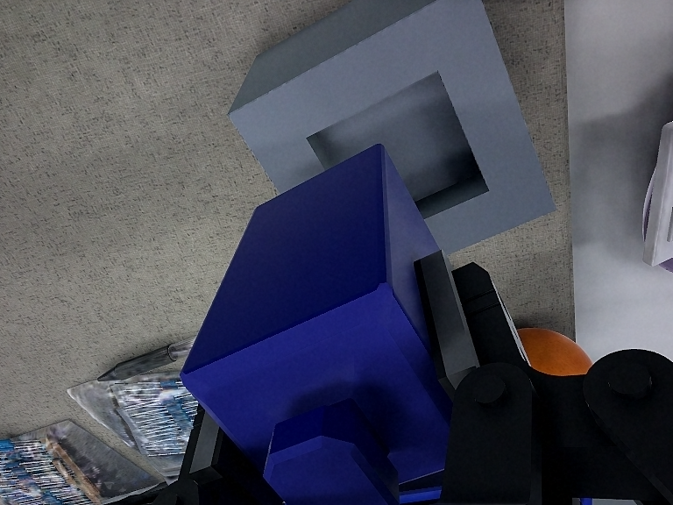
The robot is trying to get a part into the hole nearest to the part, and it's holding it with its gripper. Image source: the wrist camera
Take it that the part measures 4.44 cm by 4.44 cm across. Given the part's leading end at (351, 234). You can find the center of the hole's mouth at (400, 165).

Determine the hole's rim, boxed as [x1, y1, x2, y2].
[305, 69, 490, 244]
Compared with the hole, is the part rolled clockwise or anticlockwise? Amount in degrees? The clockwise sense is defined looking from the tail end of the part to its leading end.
Anticlockwise, 1.8°
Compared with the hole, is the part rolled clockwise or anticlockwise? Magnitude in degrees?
Anticlockwise, 1.8°
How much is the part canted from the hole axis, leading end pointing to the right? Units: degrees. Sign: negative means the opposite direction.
1.8
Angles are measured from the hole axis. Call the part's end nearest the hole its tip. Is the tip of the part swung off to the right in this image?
Yes.
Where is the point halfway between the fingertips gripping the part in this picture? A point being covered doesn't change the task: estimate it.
(347, 338)
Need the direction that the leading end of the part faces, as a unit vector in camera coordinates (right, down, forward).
[0.06, -0.48, 0.88]
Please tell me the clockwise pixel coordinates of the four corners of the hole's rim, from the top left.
(305, 137), (438, 69), (490, 191), (368, 244)
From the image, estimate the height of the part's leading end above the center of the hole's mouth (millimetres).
34.2 mm
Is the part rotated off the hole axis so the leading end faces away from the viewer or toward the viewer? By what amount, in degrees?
Away, 5.6°
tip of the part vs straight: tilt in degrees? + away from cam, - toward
+5.6°
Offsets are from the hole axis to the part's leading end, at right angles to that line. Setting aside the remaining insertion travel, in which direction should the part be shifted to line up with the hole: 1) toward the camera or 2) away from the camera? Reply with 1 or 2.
1
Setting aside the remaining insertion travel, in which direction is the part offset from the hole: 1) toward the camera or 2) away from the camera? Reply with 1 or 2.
2
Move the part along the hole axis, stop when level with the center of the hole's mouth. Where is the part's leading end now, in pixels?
(350, 184)
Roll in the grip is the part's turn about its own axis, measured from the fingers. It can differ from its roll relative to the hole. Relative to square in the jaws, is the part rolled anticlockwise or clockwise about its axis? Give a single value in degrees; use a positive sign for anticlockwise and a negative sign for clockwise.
0.4
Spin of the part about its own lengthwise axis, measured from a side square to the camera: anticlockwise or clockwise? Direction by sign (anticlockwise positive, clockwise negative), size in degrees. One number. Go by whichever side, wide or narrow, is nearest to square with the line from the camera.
32.8
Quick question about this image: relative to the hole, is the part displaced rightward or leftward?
It's displaced leftward.
